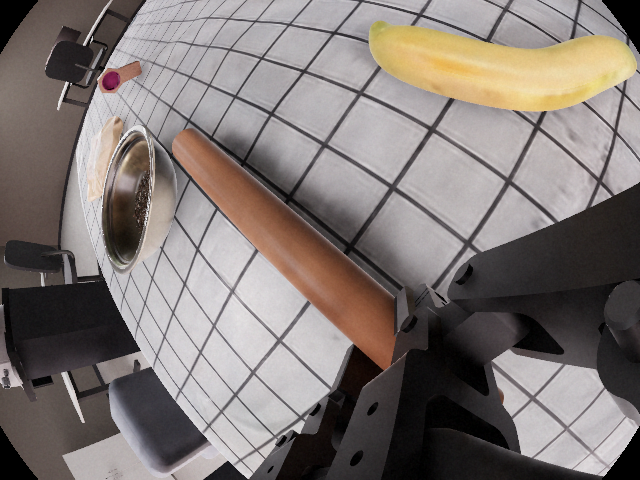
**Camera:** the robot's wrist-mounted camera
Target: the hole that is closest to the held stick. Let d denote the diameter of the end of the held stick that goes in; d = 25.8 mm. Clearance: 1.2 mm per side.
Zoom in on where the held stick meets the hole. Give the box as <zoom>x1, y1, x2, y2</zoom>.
<zoom>80, 10, 320, 250</zoom>
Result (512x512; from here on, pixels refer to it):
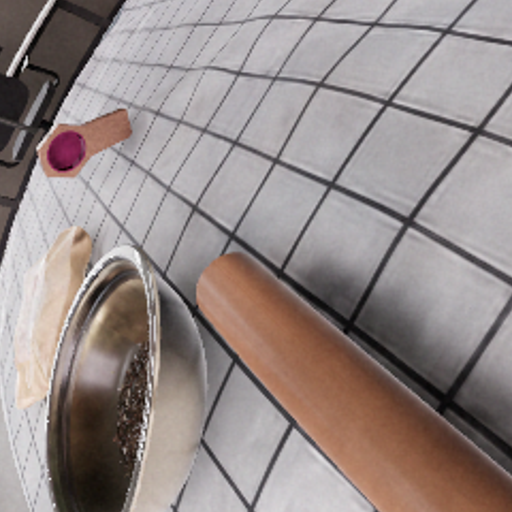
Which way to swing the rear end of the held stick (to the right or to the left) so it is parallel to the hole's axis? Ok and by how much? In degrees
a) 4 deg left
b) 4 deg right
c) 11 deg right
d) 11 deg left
b
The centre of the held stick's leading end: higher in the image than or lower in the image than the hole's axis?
lower
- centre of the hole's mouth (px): [66, 151]
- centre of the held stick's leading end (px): [229, 286]
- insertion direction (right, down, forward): [-0.75, -0.56, 0.35]
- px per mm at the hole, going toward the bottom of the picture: 1.2
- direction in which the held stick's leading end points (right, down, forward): [-0.71, -0.61, 0.36]
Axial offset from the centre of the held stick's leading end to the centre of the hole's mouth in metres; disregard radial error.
Unclear from nearly end-on: roughly 0.250 to 0.296 m. A side view would settle it.
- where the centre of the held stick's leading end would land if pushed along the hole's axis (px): [85, 176]
